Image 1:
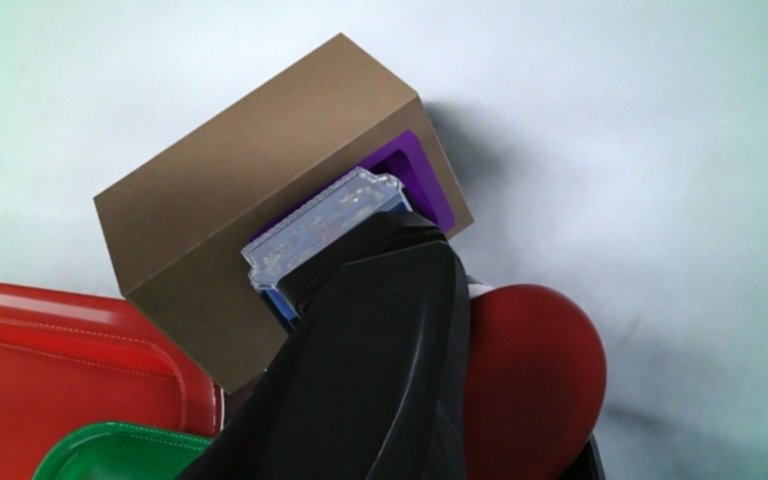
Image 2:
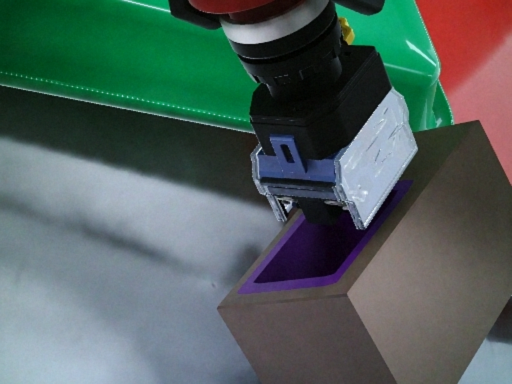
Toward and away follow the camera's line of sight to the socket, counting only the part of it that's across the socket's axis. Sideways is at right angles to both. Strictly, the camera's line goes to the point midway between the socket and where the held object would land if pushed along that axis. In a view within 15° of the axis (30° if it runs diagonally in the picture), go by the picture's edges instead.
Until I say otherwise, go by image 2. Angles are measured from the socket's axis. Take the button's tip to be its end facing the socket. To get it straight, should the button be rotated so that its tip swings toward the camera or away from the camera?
Toward the camera
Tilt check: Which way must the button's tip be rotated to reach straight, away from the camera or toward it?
The tip must be rotated 13° toward the camera.
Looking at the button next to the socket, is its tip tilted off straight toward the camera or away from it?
Its tip is tilted off away from the camera.
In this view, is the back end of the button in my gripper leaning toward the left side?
No
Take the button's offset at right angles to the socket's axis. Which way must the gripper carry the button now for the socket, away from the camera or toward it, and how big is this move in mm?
Toward the camera, 1.5 mm.
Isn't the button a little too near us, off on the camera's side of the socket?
No
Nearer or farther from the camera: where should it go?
nearer
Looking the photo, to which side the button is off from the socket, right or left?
Right
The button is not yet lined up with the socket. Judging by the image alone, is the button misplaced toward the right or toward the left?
Toward the right
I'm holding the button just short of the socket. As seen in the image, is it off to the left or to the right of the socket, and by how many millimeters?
To the right, 11.9 mm
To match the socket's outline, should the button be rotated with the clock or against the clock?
against
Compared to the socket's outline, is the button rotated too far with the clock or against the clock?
with
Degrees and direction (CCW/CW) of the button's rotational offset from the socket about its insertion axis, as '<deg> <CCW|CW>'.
2 CW
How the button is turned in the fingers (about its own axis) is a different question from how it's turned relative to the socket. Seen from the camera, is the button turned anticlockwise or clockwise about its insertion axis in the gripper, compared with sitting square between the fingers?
Clockwise
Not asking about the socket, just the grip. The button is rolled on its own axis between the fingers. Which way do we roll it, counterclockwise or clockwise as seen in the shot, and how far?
Counterclockwise, 7°
